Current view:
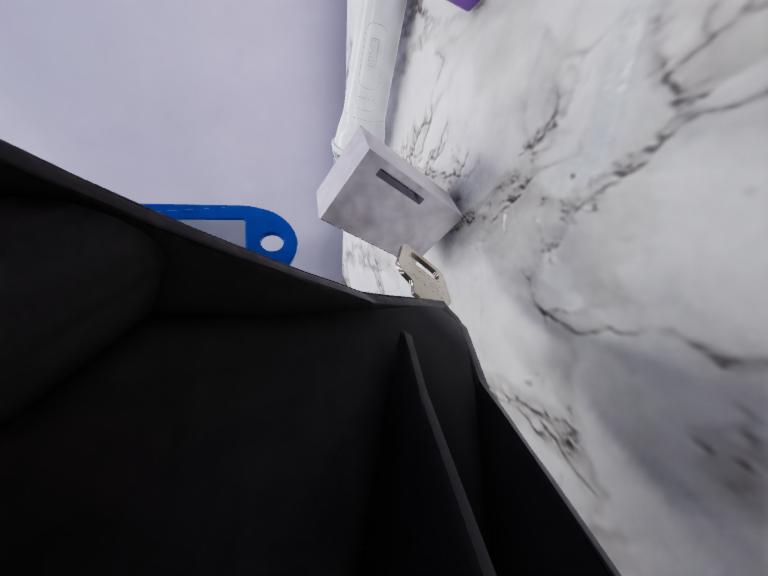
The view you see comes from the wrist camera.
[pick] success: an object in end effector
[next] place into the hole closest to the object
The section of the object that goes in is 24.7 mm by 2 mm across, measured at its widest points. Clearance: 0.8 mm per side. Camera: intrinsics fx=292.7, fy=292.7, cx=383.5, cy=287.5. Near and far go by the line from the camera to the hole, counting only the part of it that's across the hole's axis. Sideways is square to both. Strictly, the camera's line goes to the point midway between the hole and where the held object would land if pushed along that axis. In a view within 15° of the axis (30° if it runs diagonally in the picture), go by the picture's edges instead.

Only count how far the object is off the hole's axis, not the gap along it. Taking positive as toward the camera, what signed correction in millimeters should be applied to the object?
+11.3 mm
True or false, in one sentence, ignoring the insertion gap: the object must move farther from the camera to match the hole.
False, it must not move farther from the camera.
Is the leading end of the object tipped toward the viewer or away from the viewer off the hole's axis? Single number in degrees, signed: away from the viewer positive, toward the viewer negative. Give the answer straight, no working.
16
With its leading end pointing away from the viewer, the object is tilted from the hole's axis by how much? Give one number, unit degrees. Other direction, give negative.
16
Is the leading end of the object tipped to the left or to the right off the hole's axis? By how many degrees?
Right, 9°
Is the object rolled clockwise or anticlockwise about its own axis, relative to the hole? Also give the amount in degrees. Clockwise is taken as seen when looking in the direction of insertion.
Clockwise, 2°
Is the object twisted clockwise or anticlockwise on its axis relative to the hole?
Clockwise
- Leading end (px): [422, 259]
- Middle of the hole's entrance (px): [401, 187]
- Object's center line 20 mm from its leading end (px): [425, 290]
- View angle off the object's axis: 32°
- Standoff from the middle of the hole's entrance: 33.4 mm
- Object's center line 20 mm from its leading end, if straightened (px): [439, 297]
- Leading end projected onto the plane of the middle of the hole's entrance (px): [402, 211]
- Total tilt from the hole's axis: 18°
